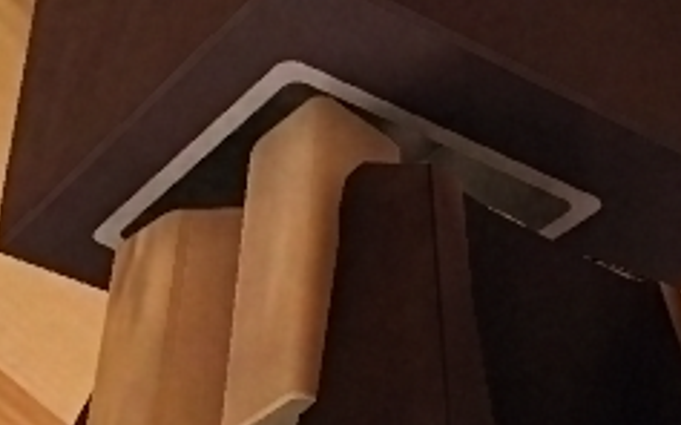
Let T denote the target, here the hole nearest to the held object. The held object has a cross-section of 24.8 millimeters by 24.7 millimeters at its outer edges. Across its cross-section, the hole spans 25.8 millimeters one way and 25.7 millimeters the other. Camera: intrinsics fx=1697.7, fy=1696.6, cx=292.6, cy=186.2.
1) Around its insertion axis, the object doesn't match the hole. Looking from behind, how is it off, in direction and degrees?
Clockwise by 6°
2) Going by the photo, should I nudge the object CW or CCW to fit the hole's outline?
Nudge it 6° CCW.
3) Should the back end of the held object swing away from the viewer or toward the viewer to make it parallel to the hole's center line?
Away
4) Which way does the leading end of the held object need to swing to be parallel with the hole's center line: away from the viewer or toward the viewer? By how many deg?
Toward, 7°
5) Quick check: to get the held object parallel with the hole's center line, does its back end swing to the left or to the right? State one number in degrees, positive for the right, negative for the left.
1
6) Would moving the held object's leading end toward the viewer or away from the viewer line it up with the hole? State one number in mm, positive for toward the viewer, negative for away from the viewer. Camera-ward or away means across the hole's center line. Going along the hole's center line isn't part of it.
0
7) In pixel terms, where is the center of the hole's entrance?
[339, 222]
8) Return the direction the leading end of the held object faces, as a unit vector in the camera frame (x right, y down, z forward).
[0.06, -0.75, 0.66]
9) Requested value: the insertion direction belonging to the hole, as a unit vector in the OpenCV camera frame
[0.05, -0.83, 0.56]
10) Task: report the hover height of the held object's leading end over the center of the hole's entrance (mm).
3 mm
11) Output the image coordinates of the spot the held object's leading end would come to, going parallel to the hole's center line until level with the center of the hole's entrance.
[336, 219]
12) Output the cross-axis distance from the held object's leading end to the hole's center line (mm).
0 mm
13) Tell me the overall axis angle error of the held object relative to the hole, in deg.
7°
